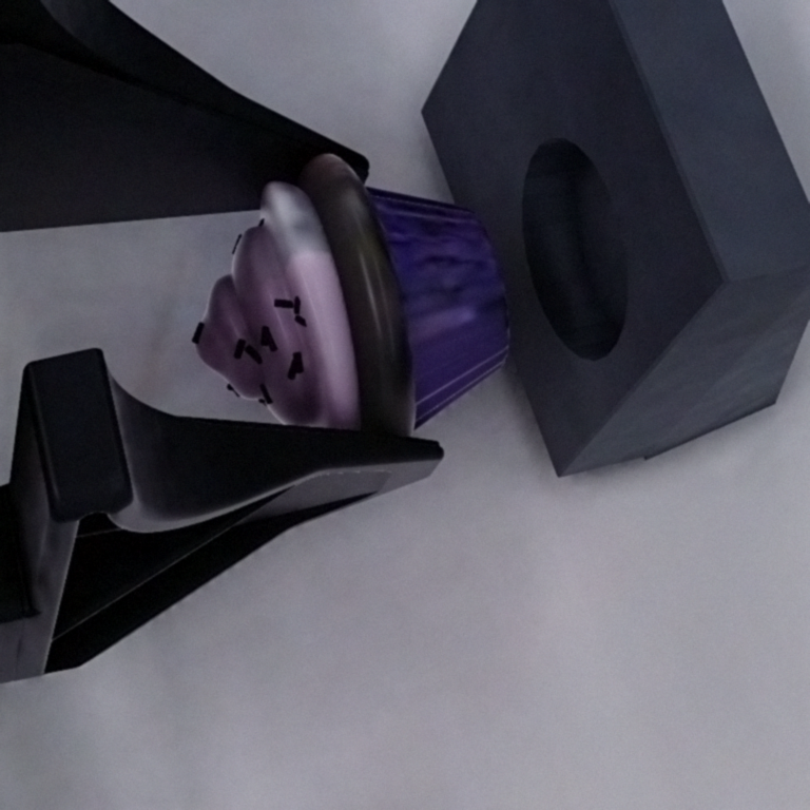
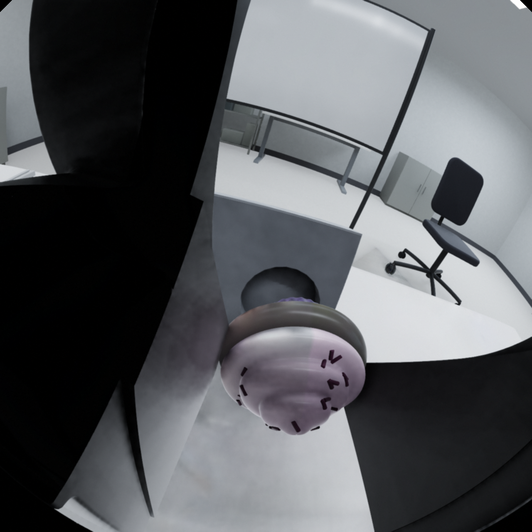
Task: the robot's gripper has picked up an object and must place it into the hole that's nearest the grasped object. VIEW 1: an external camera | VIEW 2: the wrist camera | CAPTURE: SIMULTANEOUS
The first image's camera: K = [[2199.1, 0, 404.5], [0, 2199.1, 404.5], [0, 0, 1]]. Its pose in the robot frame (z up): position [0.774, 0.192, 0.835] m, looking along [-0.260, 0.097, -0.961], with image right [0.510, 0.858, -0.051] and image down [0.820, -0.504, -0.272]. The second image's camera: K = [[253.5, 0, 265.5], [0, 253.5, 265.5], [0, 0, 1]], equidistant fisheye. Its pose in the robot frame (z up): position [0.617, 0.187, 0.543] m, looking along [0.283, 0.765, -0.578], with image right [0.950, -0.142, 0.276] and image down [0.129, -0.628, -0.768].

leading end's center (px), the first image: [486, 287]
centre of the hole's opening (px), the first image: [572, 249]
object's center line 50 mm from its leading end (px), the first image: [212, 345]
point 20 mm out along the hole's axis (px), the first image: [473, 270]
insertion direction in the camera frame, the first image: [0.91, -0.21, 0.35]
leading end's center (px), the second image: [294, 323]
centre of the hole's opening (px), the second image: [280, 305]
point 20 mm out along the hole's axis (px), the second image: [283, 325]
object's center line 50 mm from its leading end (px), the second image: [296, 426]
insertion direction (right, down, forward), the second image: [-0.03, -0.30, 0.95]
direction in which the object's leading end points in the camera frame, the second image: [0.07, -0.43, 0.90]
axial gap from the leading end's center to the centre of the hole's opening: 20 mm
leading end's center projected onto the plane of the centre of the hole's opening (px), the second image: [289, 304]
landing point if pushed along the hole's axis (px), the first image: [584, 266]
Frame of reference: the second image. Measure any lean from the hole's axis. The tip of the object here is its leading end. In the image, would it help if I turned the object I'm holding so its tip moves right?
No
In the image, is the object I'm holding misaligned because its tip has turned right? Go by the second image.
Yes
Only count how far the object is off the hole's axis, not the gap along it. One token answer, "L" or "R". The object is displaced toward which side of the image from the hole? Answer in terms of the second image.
R
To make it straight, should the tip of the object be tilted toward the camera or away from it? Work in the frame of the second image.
The tip should be tilted 7° away from the camera.
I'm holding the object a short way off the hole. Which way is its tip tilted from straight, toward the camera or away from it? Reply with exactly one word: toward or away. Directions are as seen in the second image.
toward
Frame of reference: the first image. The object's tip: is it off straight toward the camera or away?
Toward, by 10°.
